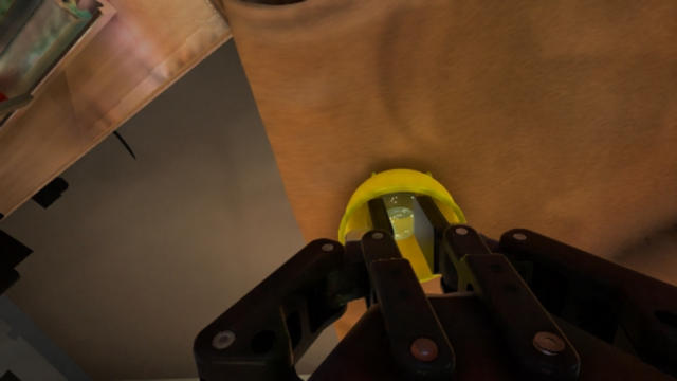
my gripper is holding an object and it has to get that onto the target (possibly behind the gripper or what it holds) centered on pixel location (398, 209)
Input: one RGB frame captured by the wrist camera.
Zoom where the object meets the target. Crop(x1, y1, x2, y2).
crop(340, 160, 450, 270)
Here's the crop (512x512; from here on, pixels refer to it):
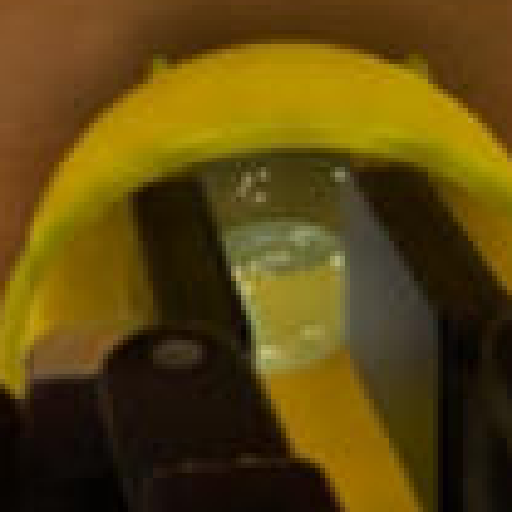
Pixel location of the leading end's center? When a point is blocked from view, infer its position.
(265, 282)
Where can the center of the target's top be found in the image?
(274, 231)
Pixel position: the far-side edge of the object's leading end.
(271, 348)
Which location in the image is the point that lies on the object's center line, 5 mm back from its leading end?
(274, 313)
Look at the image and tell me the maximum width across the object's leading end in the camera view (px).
185
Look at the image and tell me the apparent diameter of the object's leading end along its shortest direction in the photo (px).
133
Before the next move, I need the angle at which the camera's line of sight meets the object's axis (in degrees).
43
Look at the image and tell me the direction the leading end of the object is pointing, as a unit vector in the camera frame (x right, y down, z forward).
[-0.05, -0.59, 0.80]
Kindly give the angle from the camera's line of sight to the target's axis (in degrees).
36
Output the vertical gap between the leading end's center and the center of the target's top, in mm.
5.6
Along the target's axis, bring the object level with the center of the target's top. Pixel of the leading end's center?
(262, 252)
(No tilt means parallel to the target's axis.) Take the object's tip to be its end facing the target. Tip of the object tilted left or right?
Left
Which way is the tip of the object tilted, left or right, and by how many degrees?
Left, 7 degrees
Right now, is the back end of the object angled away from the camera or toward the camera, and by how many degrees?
Away from the camera, 5 degrees
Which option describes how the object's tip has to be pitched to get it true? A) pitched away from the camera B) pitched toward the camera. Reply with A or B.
A
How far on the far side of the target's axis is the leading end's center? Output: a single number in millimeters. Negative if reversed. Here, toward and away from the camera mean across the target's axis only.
+2.7
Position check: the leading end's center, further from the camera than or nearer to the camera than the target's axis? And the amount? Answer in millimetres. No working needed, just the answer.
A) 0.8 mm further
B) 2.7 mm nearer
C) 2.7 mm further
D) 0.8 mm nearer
C
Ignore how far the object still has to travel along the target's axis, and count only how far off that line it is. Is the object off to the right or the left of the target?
It's off to the left.
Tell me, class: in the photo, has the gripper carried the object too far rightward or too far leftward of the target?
It has carried it too far leftward.
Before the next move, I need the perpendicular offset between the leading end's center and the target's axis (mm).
3.1
